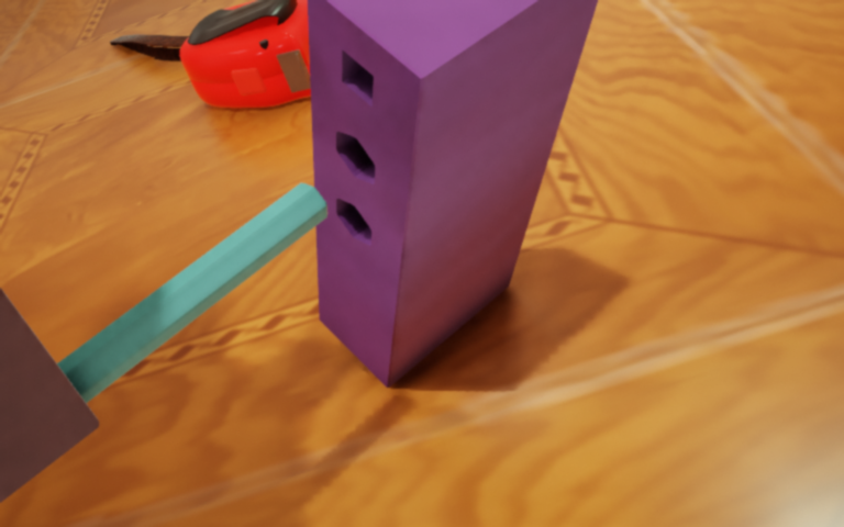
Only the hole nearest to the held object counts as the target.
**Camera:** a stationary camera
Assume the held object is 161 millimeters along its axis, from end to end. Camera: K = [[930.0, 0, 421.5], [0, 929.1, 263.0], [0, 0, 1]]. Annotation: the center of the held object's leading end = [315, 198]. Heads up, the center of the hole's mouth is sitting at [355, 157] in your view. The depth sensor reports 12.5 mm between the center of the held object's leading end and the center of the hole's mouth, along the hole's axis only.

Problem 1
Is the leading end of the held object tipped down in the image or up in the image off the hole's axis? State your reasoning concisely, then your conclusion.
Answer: Leading end at [315, 198]
50 mm back along its center line: [113, 352]
If it were straight, that would be at [107, 344]
The difference has a component of 9.2 px down in the image
At about 5.48 px/mm, that's 9.2 / 5.48 = 1.7 mm
Its back end leans asin(1.7 / 50) = 2° that way, so its leading end points up in the image
So: Up
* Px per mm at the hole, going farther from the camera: 2.0
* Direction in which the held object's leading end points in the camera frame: [0.70, -0.59, 0.40]
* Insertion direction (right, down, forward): [0.72, -0.56, 0.41]
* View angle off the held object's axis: 69 degrees
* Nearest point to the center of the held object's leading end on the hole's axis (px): [309, 189]
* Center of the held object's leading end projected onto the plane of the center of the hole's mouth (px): [360, 167]
